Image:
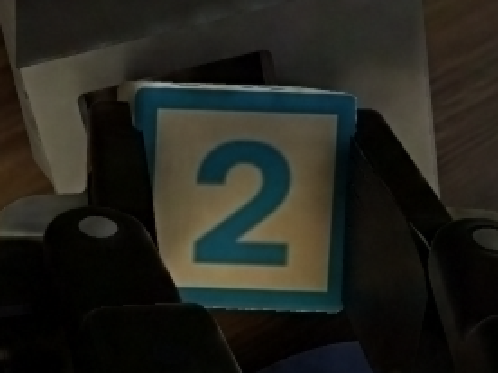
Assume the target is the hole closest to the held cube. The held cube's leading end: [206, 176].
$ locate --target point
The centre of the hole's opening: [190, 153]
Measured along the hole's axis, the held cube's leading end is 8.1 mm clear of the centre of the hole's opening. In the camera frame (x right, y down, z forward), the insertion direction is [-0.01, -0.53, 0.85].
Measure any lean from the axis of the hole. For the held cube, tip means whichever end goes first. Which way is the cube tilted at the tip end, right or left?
Left
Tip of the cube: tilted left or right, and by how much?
Left by 7°
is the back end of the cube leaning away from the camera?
no
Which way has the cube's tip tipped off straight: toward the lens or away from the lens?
Away from the lens, by 25°.
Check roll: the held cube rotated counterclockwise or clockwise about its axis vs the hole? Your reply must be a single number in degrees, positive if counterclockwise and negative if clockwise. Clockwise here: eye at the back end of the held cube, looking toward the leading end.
-17
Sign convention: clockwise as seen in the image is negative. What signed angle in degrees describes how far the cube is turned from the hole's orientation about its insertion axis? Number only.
-17
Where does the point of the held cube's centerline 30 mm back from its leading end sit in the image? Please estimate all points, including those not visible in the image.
[241, 201]
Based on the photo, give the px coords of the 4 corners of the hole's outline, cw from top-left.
[75, 95], [271, 47], [298, 208], [118, 248]
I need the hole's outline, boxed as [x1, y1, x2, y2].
[75, 47, 298, 248]
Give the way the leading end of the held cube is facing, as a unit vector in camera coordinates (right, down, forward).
[0.01, -0.10, 1.00]
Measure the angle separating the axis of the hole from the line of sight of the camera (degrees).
32 degrees
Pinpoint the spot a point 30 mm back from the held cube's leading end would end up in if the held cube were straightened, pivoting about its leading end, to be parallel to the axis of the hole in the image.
[238, 290]
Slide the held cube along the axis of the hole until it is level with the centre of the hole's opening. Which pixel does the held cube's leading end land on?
[199, 151]
